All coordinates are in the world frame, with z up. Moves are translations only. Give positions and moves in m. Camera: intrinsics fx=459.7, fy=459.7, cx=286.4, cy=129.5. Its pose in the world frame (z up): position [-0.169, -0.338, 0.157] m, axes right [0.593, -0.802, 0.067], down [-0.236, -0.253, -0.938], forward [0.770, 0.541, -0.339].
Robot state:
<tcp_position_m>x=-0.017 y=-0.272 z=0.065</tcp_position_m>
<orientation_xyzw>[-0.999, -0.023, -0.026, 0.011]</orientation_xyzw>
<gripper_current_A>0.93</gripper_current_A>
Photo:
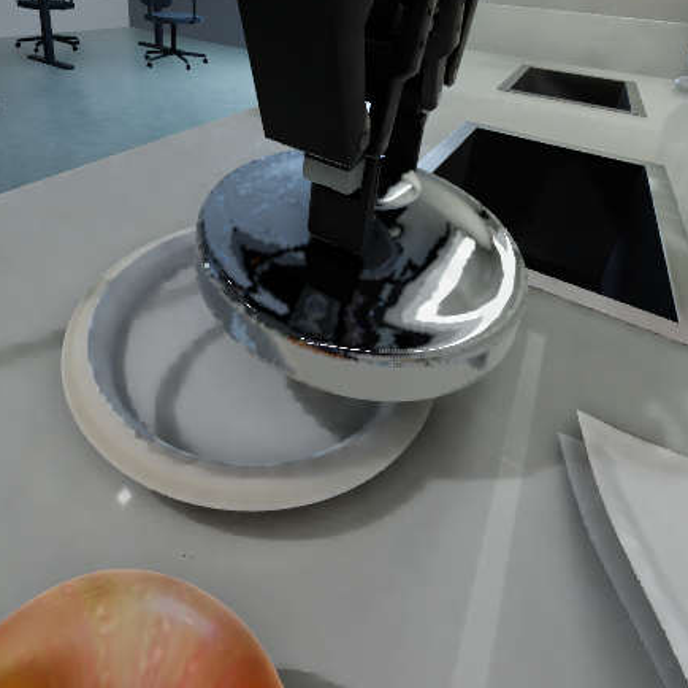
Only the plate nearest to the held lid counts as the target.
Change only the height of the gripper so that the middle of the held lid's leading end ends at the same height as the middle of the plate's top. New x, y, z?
x=-0.017 y=-0.272 z=0.039
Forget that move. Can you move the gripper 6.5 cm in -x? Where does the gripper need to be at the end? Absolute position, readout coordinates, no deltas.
x=-0.082 y=-0.272 z=0.065
